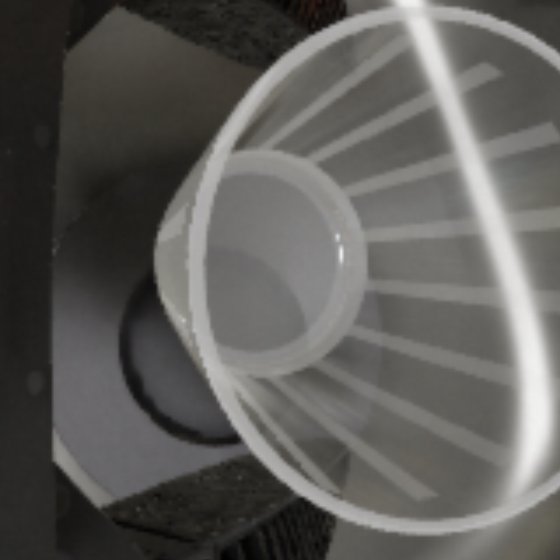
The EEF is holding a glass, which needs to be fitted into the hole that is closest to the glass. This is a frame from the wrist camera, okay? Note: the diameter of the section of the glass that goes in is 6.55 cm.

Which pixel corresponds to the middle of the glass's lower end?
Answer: (254, 262)
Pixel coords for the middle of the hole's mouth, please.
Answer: (216, 347)
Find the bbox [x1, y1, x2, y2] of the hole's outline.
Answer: [118, 245, 309, 446]
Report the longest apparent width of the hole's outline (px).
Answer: 201 px
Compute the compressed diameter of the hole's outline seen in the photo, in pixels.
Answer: 188 px
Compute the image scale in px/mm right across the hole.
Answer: 2.9
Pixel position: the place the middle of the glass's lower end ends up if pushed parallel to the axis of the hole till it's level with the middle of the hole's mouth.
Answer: (233, 261)
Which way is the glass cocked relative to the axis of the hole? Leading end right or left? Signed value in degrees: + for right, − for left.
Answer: -1
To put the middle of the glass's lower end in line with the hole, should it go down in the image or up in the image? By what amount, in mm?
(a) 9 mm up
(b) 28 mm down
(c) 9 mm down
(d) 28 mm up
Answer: b
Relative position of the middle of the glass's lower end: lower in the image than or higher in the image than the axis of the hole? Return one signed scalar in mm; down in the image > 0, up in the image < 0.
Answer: -28
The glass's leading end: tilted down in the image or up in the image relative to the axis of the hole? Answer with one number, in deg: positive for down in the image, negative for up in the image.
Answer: 0
